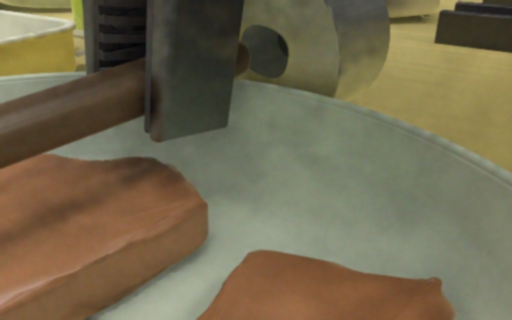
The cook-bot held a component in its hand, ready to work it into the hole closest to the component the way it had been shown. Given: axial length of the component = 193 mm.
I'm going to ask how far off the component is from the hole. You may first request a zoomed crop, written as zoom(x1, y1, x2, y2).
zoom(50, 0, 300, 250)
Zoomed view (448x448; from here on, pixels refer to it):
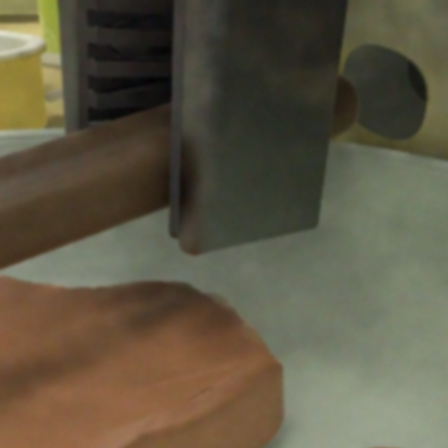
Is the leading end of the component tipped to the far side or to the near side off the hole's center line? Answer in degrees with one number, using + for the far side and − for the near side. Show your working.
Leading end at (336, 96)
50 mm back along its center line: (67, 186)
If it were straight, that would be at (67, 182)
The difference has a component of 1.1 px to the far side
At about 4.18 px/mm, that's 1.1 / 4.18 = 0.3 mm
Its rear end leans asin(0.3 / 50) = 0° that way
So: 0
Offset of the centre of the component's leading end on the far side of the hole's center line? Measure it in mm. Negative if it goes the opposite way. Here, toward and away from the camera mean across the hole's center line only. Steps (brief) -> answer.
Leading end at (336, 96), hole at (382, 92)
Gap along the axis ≈ 10.9 mm
Pushed straight in, it lands at (377, 83)
Its miss has a component of 2.2 px to the far side
Scale that way ≈ 4.52 px/mm
Offset = 2.2 / 4.52 = 0.5 mm
So: 0.5
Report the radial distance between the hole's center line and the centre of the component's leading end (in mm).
1.8
